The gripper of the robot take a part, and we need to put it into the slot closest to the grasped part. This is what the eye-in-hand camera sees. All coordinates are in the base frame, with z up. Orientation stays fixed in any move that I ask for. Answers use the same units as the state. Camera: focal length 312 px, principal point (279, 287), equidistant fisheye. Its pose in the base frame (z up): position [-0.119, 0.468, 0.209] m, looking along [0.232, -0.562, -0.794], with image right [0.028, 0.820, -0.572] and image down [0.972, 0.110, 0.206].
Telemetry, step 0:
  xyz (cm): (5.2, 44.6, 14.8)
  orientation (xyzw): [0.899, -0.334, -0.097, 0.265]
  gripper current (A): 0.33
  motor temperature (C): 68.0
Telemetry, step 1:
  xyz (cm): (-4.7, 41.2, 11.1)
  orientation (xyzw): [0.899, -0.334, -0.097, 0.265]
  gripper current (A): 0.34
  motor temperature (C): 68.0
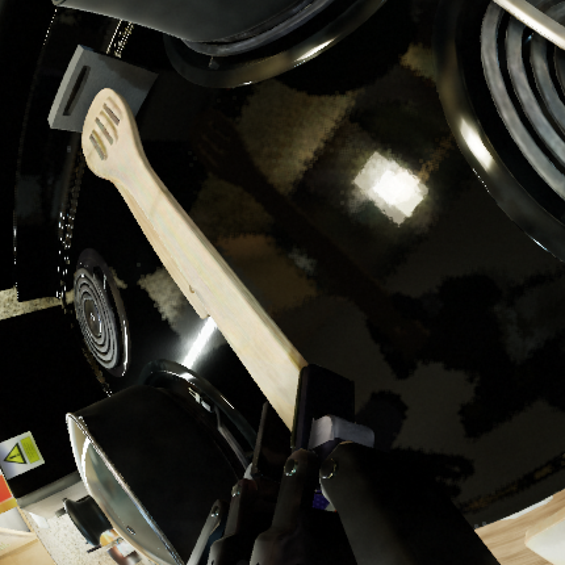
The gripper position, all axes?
(-4.7, 41.2, 11.1)
